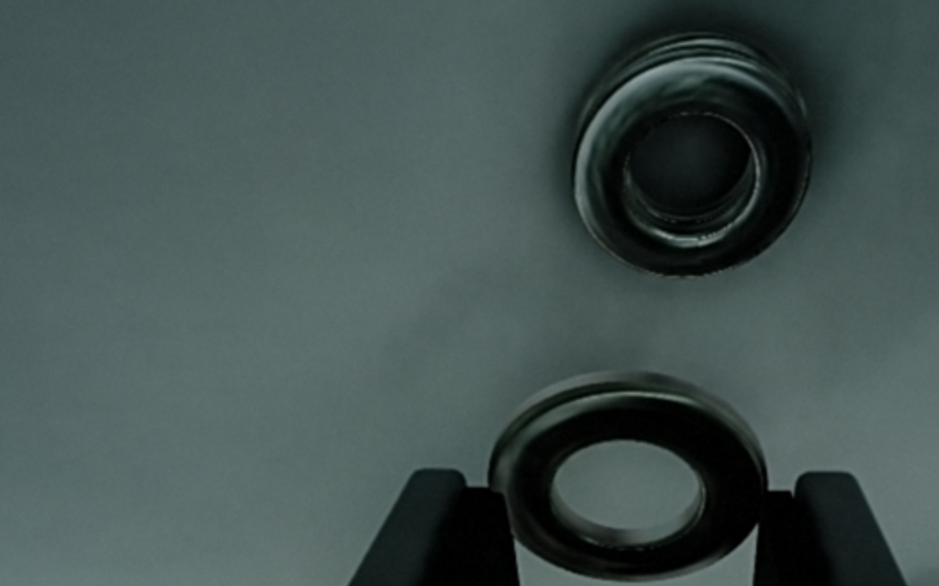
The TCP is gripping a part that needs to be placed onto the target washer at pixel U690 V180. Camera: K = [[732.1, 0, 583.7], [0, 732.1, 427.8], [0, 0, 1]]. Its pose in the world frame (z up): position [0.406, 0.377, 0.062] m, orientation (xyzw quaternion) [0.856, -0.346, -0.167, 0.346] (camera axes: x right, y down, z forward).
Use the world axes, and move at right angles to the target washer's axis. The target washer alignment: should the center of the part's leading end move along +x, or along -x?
+x
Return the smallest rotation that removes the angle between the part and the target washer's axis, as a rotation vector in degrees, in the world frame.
[4, -2, 0]
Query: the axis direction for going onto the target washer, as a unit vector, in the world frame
[0.00, 0.00, -1.00]
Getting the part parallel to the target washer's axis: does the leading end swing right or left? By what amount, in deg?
left, 1 degree
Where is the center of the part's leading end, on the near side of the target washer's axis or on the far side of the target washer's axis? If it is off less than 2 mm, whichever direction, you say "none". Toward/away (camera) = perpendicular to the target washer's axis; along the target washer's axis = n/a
far side
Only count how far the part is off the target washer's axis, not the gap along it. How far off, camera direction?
11.2 mm too far from the camera.
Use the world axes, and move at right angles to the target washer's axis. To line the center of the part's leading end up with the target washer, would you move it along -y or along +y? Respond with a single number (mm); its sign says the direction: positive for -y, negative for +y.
-5.0
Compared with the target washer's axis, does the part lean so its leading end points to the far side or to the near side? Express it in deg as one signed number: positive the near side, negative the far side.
-4
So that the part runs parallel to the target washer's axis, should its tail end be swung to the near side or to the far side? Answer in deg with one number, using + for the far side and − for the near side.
4
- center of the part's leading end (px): (626, 478)
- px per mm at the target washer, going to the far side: 11.5
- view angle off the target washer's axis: 27 degrees
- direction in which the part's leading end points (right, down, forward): [0.07, -0.65, 0.75]
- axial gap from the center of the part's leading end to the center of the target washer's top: 22.3 mm
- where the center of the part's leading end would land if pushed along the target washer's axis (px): (627, 298)
